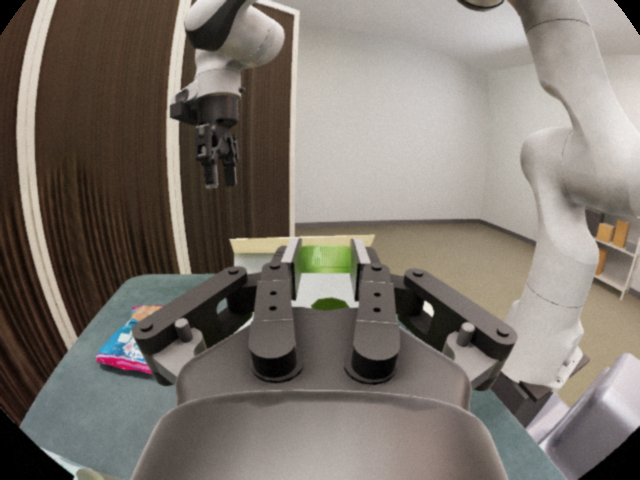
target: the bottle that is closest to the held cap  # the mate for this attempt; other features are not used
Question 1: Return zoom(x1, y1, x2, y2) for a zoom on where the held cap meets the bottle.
zoom(280, 220, 400, 340)
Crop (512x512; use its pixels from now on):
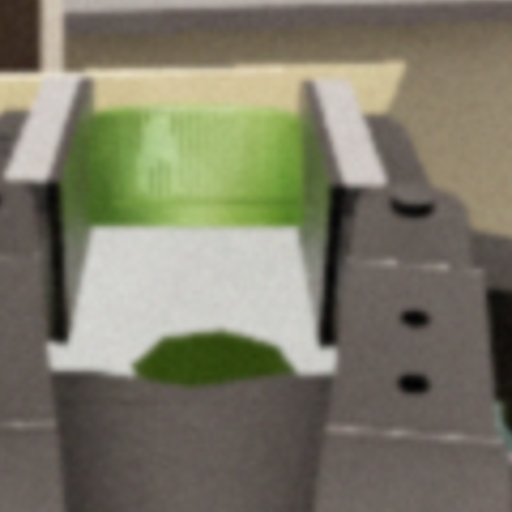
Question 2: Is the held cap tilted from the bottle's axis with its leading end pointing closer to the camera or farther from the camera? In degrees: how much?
closer, 24.9 deg
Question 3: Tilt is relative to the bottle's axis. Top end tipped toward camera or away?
away
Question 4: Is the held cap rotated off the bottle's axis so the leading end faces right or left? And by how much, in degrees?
right, 1.9 deg
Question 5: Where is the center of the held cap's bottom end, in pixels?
(195,226)
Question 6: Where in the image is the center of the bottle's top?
(215,371)
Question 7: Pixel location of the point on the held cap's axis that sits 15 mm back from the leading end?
(195,118)
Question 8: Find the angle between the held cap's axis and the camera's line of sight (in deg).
89.4 deg
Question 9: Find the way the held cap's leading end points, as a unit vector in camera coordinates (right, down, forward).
[-0.01, 0.99, -0.11]
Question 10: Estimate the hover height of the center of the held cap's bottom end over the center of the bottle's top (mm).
24 mm
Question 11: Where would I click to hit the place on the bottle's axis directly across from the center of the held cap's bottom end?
(222,227)
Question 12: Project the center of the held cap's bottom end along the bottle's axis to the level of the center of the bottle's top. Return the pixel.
(189,371)
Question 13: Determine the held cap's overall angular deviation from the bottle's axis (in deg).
24.9 deg
